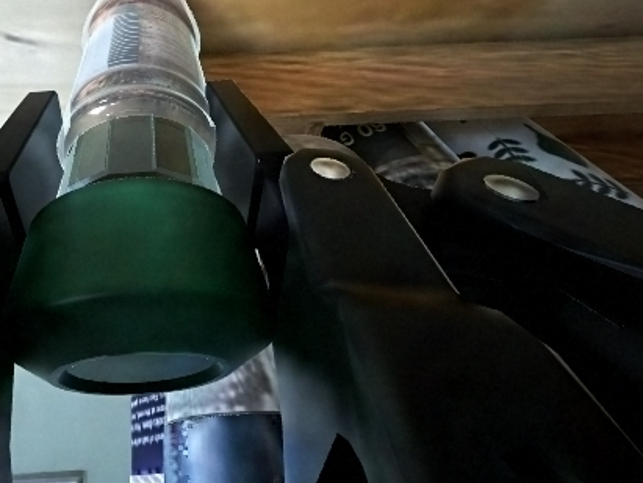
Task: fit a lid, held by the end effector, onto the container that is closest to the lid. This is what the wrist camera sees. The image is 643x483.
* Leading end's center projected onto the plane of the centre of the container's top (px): (138, 209)
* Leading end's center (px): (138, 243)
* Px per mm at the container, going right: 4.7
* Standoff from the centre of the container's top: 7 mm
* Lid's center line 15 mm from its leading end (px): (140, 338)

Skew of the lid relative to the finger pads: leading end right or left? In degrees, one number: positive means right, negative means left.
+1

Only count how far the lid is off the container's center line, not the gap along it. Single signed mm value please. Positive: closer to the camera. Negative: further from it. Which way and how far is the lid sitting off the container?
4

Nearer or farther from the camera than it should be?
nearer
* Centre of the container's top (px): (139, 219)
